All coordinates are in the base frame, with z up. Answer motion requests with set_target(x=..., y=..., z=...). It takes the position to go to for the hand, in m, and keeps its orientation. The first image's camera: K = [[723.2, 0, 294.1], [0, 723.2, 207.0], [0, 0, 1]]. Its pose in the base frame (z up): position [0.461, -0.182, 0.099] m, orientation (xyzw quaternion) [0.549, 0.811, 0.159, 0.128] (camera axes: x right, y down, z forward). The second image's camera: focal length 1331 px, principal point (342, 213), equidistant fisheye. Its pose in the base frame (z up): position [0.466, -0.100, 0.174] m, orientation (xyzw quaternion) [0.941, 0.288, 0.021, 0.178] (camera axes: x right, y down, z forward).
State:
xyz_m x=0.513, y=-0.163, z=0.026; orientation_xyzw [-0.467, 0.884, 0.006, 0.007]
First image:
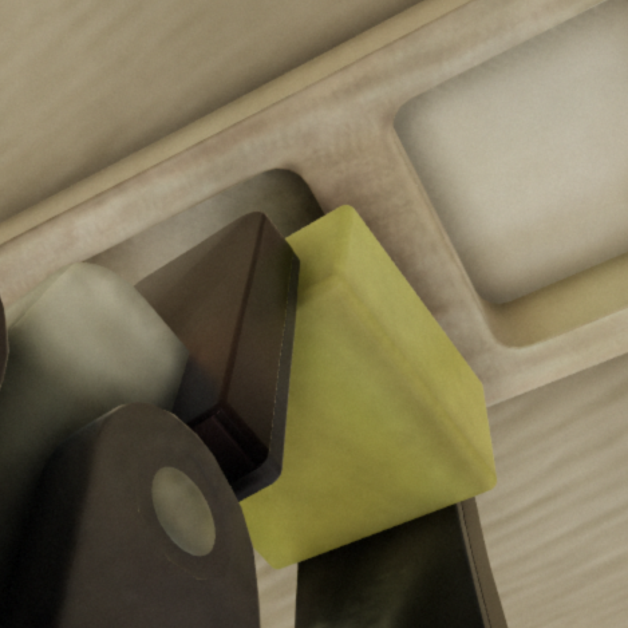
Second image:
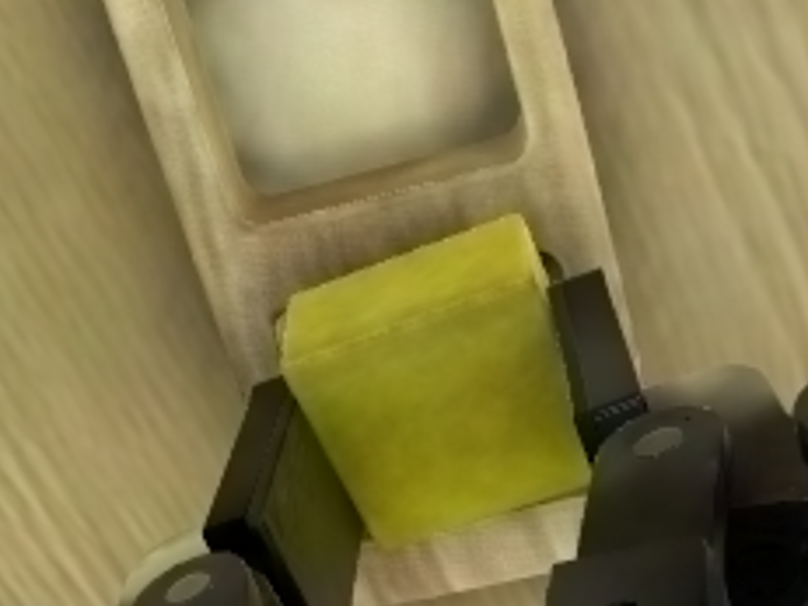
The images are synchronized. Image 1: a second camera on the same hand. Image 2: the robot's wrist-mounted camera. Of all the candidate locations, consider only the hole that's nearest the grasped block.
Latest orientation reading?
[-0.467, 0.884, 0.006, 0.007]
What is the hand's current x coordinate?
0.513
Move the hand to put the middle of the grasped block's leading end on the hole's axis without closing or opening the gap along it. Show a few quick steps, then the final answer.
Now at x=0.513, y=-0.163, z=0.026
Move by x=0.007, y=-0.009, z=0.000
x: 0.513 + 0.007 = 0.520
y: -0.163 - 0.009 = -0.172
z: 0.026 + 0.000 = 0.026
So: set_target(x=0.520, y=-0.172, z=0.026)
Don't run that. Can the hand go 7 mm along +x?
set_target(x=0.520, y=-0.163, z=0.026)
